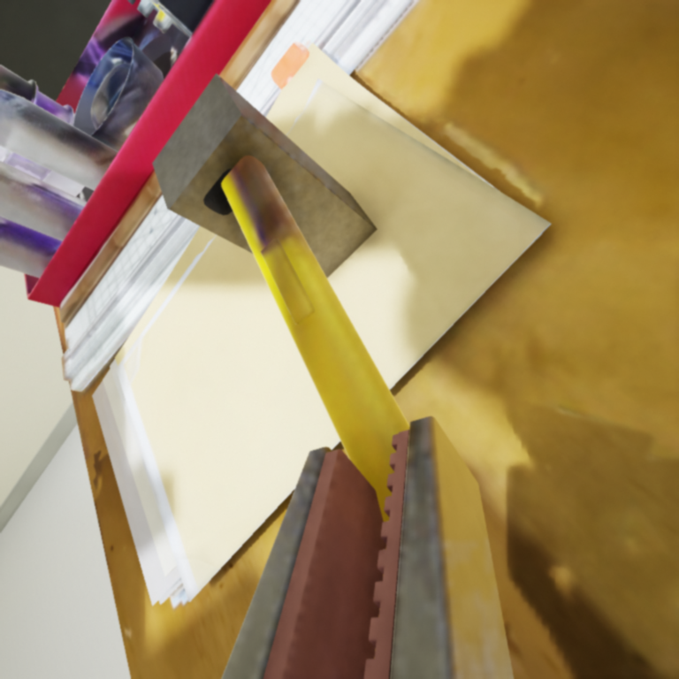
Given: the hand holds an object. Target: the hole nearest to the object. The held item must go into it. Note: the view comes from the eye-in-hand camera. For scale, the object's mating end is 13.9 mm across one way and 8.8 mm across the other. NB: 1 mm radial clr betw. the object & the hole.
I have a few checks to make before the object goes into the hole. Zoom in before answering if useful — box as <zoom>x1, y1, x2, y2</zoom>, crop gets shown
<zoom>120, 60, 370, 310</zoom>
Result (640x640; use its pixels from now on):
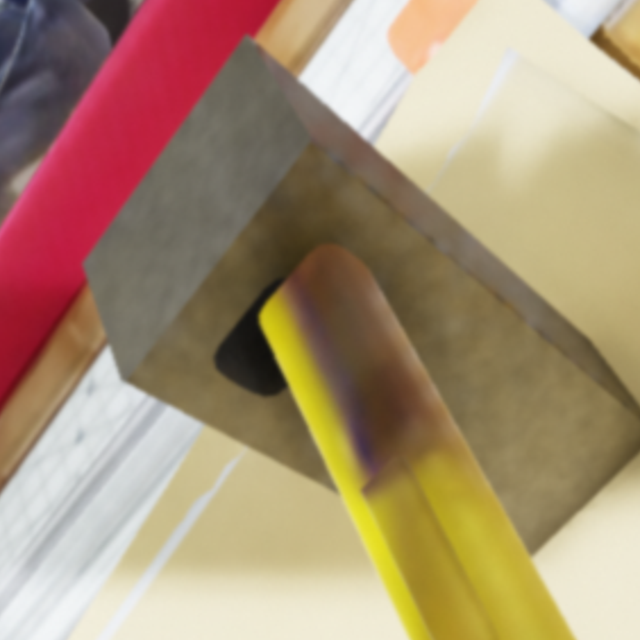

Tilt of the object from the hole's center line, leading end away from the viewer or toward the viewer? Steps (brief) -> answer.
Leading end at [309, 287]
50 mm back along its center line: [467, 594]
If it were straight, that would be at [458, 564]
The difference has a component of 32.9 px away from the viewer
At about 6.71 px/mm, that's 32.9 / 6.71 = 4.9 mm
Its rear end leans asin(4.9 / 50) = 6° that way, so its leading end points toward the viewer
Answer: Toward

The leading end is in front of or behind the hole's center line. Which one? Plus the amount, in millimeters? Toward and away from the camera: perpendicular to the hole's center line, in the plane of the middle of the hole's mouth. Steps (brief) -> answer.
Leading end at [309, 287], hole at [276, 339]
Gap along the axis ≈ 1.2 mm
Pushed straight in, it lands at [306, 282]
Its miss has a component of 39.2 px toward the viewer
Scale that way ≈ 7.38 px/mm
Offset = 39.2 / 7.38 = 5.3 mm
Answer: In front, 5.3 mm
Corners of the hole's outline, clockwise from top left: [281, 267], [348, 314], [272, 404], [203, 365]
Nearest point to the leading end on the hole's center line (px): [279, 344]
